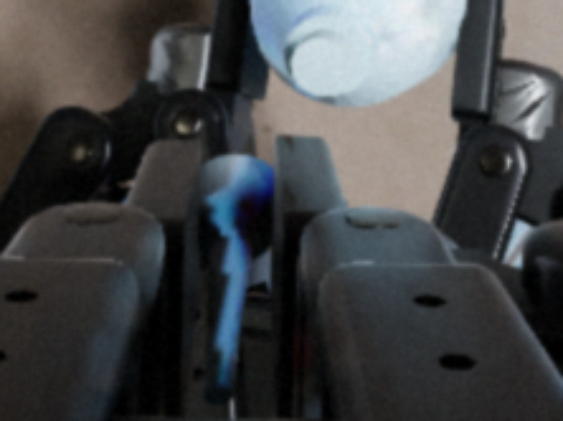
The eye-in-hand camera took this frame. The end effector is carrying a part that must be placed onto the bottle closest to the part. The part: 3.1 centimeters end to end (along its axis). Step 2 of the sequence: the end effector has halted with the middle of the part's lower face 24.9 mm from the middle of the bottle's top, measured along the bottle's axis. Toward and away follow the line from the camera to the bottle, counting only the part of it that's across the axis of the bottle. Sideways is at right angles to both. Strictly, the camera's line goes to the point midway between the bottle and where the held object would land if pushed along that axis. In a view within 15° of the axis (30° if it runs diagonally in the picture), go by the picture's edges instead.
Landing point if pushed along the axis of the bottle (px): (281, 114)
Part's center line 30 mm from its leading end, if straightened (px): (157, 340)
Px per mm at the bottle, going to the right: 7.0
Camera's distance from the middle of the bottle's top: 16.6 cm
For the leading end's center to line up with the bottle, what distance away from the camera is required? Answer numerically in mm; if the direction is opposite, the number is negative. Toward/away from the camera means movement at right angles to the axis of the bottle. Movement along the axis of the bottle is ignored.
-9.7
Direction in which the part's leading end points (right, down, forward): [0.01, -0.41, 0.91]
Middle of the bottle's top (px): (321, 67)
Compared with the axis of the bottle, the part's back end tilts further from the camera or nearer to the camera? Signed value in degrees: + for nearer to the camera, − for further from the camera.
-3
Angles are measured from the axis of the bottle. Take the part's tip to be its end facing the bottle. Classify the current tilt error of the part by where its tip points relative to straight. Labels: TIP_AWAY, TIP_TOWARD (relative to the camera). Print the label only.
TIP_TOWARD
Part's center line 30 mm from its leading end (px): (216, 380)
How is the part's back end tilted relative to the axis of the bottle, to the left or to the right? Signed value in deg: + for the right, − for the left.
14
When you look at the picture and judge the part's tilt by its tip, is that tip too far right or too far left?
The tip is too far left.
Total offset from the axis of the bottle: 9.9 mm
